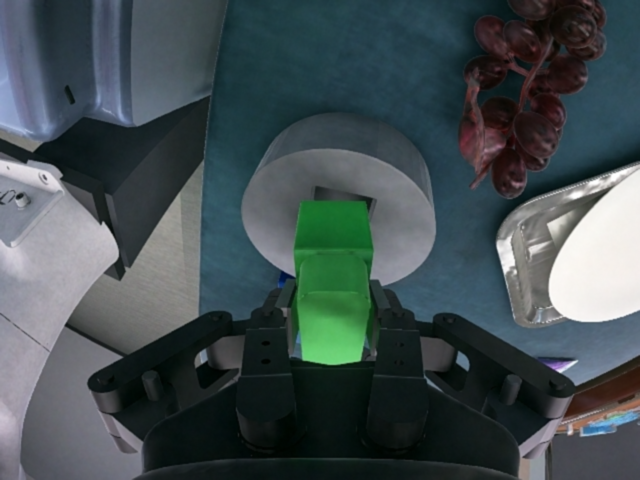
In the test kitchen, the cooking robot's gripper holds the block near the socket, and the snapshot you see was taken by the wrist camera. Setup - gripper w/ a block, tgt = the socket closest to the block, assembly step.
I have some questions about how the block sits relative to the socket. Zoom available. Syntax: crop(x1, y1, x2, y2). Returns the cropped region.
crop(170, 100, 480, 410)
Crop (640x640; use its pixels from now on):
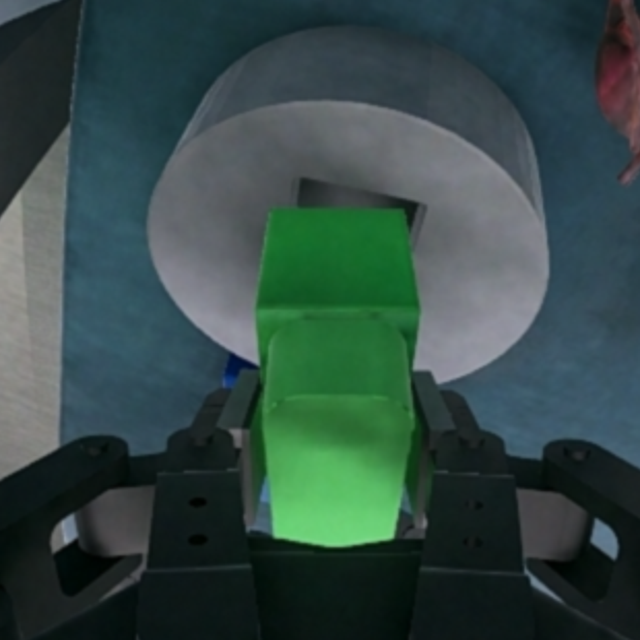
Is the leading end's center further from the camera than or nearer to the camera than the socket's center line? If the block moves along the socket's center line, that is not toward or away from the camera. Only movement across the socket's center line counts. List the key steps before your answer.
Leading end at (335, 309), socket at (341, 278)
Gap along the axis ≈ 12.7 mm
Pushed straight in, it lands at (342, 274)
Its miss has a component of 3.9 px nearer to the camera
Scale that way ≈ 2.42 px/mm
Offset = 3.9 / 2.42 = 1.6 mm
Answer: nearer
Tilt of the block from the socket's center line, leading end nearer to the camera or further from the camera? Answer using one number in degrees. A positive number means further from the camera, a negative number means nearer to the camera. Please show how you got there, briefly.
If it were straight, the block would be seen about 51° from end-on
It's seen about 41° from end-on
Its rear end leans 51 - 41 = 10° nearer to the camera, so its leading end points further from the camera
Answer: +10
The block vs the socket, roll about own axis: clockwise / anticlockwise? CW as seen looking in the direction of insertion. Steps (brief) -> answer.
Across its leading end, its midline runs from (274, 308) to (396, 309)
Matched to the socket, that would run from (274, 302) to (395, 316)
So it's rolled about 8° anticlockwise
Answer: anticlockwise
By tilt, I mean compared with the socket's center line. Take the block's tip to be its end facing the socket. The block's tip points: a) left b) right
a
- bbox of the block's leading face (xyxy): [267, 205, 406, 390]
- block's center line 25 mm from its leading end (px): (335, 378)
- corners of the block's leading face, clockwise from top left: (267, 205), (406, 206), (387, 390), (279, 389)
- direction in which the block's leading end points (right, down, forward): [0.03, -0.64, 0.77]
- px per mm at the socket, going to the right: 3.6
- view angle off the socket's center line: 48°
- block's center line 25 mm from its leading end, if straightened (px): (319, 387)
